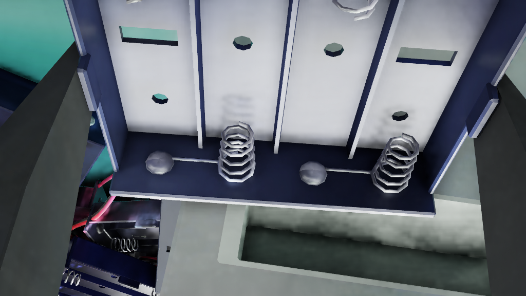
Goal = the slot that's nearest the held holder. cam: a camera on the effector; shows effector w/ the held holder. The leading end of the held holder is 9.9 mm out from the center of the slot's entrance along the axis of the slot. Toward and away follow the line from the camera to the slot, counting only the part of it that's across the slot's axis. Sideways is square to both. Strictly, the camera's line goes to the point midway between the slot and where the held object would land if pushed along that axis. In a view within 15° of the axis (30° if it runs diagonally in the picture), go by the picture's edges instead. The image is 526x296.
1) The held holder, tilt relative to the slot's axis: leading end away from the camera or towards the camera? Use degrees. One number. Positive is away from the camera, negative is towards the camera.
-1
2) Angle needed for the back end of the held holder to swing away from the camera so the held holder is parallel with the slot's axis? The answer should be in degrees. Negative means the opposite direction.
-1
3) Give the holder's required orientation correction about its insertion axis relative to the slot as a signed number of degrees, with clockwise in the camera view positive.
4°
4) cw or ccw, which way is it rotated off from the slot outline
ccw
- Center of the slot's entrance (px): (404,236)
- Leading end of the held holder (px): (274,175)
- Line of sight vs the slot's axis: 30 degrees
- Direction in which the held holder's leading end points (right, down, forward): [-0.06, 0.57, 0.82]
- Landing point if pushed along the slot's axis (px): (270,198)
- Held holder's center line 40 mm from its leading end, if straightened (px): (296,30)
